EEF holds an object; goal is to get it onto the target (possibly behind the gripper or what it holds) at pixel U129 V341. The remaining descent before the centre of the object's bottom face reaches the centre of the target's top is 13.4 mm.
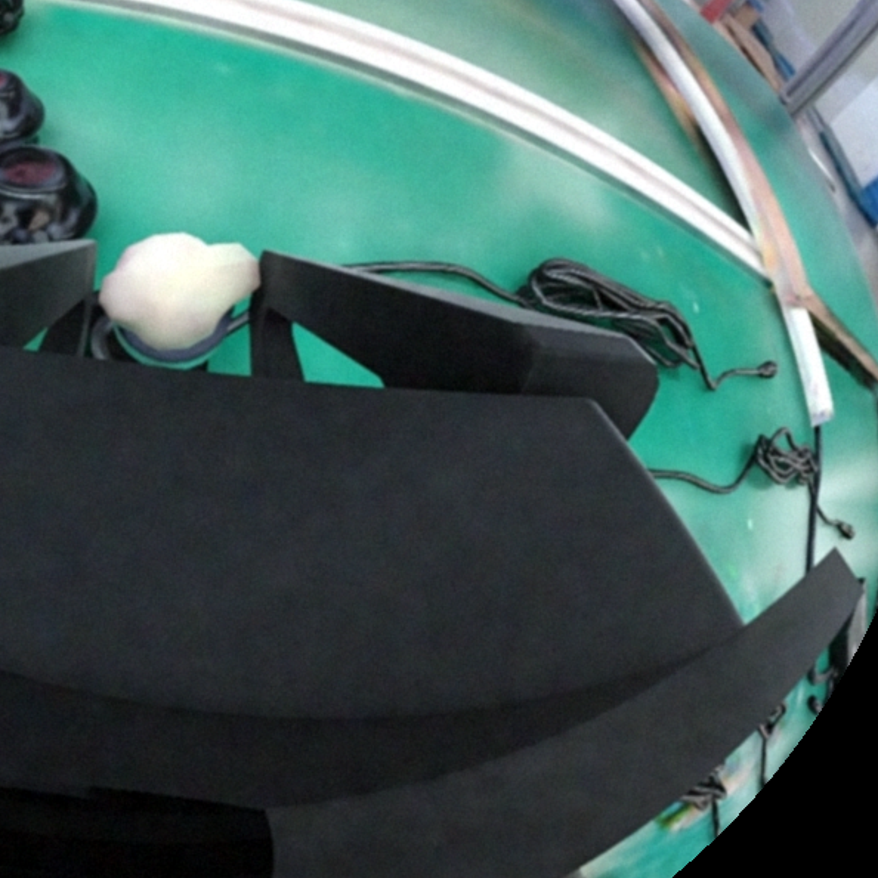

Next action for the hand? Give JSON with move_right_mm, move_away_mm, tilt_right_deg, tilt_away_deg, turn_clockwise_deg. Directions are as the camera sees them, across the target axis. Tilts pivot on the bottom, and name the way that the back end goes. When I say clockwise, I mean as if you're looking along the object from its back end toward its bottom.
{"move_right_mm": -8.1, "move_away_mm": -2.7, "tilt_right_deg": 0, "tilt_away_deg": 1, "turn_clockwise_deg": 0}

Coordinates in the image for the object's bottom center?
(170, 313)

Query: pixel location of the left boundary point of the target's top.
(90, 334)

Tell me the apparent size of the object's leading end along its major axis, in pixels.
118 px

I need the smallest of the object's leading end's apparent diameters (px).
109 px

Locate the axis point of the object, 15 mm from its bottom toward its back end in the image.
(177, 282)

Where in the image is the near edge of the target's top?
(123, 379)

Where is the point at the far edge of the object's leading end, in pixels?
(177, 261)

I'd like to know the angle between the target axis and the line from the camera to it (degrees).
19.9 degrees

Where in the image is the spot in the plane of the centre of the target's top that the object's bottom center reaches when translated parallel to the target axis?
(165, 335)
